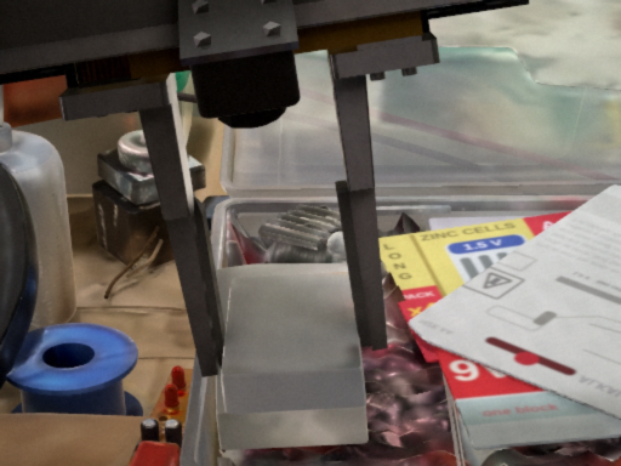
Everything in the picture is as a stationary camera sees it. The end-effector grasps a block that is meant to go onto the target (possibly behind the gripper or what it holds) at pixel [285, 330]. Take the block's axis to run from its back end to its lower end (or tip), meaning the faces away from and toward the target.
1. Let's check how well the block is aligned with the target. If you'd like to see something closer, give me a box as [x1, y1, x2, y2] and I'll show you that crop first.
[120, 116, 470, 466]
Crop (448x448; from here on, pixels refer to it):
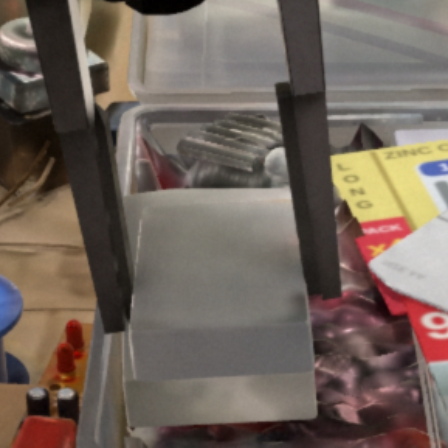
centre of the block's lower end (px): (223, 305)
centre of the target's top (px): (212, 274)
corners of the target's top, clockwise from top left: (119, 190), (294, 181), (318, 372), (117, 381)
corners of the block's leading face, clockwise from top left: (145, 249), (300, 241), (316, 372), (133, 381)
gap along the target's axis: 9.7 mm
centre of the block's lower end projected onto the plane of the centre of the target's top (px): (225, 345)
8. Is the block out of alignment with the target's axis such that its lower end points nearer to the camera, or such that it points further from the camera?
nearer
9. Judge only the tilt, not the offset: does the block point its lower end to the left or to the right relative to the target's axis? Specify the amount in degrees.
1 degree right
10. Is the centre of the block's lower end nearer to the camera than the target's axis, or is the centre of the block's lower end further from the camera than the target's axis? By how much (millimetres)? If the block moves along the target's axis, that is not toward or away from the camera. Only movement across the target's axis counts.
30.1 mm nearer
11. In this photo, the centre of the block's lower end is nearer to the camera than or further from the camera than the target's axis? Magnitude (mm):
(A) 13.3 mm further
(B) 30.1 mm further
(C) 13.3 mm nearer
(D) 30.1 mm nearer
D
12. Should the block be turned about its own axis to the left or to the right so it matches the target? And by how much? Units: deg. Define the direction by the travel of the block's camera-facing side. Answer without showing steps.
1 degree right
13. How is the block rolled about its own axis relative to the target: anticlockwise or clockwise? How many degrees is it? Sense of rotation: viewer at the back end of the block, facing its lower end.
1 degree clockwise
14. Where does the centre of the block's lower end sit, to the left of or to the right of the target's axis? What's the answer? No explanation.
right
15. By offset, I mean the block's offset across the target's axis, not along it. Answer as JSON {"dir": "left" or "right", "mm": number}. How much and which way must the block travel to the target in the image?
{"dir": "left", "mm": 2.3}
